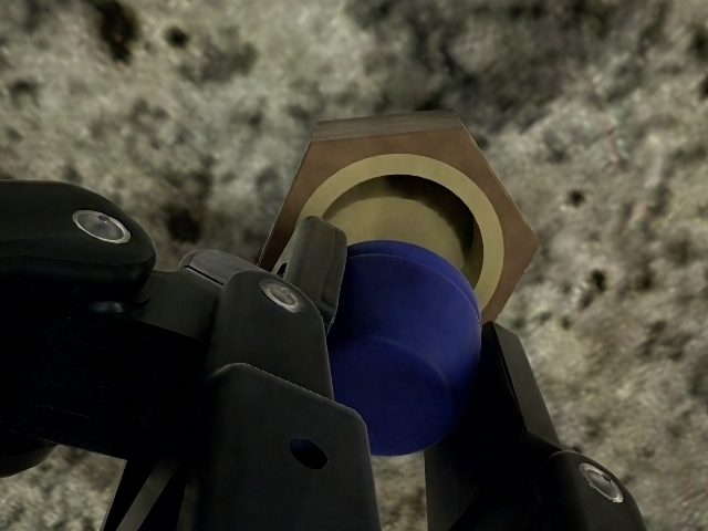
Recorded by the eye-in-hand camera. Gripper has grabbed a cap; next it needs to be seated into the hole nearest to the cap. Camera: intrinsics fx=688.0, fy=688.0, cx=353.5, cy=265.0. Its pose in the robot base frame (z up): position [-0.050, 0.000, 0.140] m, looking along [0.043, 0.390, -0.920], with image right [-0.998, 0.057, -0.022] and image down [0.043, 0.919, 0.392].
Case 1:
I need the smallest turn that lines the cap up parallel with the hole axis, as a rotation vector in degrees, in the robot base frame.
[13, -12, 0]
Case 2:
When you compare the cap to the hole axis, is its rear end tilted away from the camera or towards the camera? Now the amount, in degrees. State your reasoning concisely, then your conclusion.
Leading end at [394, 306]
20 mm back along its center line: [371, 389]
If it were straight, that would be at [398, 366]
The difference has a component of 24.2 px away from the camera
At about 5.69 px/mm, that's 24.2 / 5.69 = 4.3 mm
Its rear end leans asin(4.3 / 20) = 12° that way, so its leading end points towards the camera
=> Away, 12 deg
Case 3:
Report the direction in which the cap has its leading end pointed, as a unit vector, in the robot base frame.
[-0.21, -0.22, -0.95]
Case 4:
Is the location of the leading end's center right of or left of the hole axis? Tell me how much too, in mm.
Left, 1.2 mm
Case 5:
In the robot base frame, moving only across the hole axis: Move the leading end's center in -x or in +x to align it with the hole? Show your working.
Move right ≈ 1.2 mm, along [-1.00, -0.04, 0.00]
Move away from the camera ≈ -3.8 mm, along [-0.04, 1.00, 0.00]
x: 1.2 × -1.0 + -3.8 × -0.04 = -1.0 mm
=> -x
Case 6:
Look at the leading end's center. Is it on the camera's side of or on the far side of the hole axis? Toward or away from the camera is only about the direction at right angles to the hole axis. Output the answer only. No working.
Far side
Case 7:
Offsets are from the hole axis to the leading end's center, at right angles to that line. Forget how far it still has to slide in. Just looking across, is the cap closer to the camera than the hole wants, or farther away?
farther away
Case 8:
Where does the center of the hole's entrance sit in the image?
[396, 258]
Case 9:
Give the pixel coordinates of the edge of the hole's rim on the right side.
[484, 251]
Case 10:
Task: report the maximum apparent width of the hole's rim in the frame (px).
173 px
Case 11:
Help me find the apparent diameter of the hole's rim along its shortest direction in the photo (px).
159 px
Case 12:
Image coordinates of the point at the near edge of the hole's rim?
[390, 174]
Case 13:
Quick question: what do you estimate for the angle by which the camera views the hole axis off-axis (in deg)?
23 deg
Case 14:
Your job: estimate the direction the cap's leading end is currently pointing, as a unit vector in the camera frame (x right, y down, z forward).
[0.22, -0.59, 0.78]
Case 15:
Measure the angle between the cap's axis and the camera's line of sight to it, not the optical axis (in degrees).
41 deg
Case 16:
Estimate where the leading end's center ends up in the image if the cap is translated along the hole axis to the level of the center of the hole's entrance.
[392, 277]
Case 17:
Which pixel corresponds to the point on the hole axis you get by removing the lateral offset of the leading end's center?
[399, 286]
